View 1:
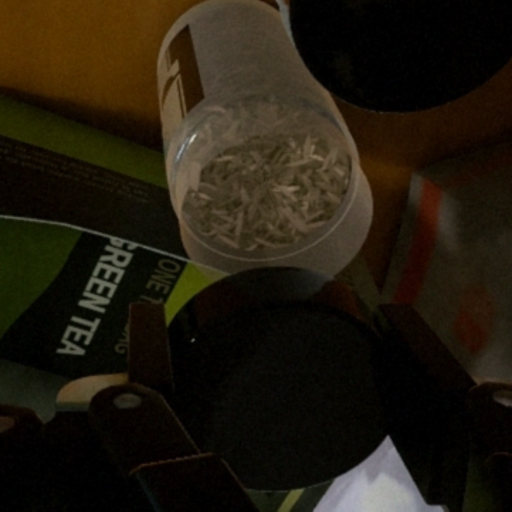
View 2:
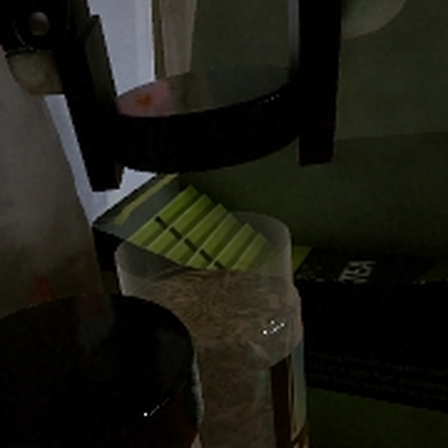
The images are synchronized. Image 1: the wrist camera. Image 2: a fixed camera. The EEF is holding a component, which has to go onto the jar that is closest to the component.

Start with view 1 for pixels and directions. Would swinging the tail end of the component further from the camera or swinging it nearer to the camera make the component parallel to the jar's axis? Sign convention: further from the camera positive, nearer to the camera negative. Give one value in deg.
4

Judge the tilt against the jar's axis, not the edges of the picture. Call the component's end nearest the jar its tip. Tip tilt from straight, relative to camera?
4° away from the camera.

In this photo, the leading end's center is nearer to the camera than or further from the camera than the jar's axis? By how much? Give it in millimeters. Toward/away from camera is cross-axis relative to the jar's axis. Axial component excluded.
further, 20.8 mm

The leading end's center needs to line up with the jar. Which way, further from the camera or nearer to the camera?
nearer
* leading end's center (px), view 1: (271, 362)
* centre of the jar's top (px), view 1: (265, 184)
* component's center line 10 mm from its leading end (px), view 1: (278, 395)
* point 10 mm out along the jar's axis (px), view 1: (272, 208)
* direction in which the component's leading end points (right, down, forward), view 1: [0.01, -0.45, 0.89]
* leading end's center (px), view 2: (202, 140)
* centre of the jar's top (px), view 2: (205, 297)
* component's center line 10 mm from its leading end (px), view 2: (199, 99)
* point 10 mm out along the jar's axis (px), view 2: (200, 260)
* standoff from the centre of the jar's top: 32.7 mm
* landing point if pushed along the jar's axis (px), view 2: (215, 257)
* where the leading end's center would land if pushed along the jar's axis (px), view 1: (249, 268)
